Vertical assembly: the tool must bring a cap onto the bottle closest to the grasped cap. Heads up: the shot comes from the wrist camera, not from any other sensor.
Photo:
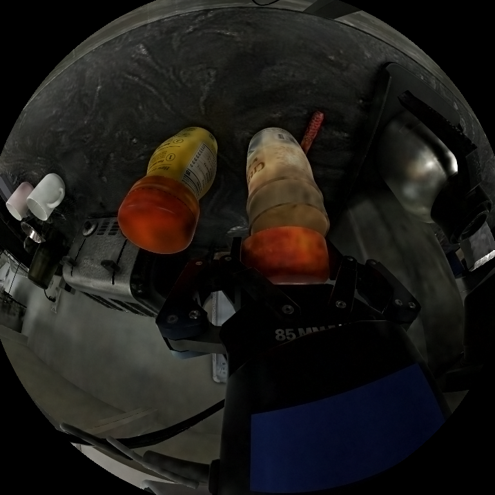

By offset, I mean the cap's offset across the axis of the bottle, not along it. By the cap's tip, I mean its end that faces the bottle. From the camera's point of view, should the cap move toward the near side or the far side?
Toward the near side.

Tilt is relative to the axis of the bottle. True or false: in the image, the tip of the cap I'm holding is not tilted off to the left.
True

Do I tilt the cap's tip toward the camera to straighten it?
No.

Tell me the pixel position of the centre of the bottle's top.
(289, 232)

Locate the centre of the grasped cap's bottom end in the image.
(283, 249)

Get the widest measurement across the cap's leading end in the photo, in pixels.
85

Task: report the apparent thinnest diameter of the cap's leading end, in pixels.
38

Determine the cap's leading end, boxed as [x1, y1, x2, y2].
[240, 226, 325, 265]

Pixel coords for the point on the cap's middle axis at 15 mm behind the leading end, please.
(284, 265)

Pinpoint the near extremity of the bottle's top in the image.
(286, 202)

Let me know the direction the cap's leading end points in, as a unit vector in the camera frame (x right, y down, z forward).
[0.02, -0.89, 0.45]

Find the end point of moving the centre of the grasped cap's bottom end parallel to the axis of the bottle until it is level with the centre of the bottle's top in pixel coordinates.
(282, 242)
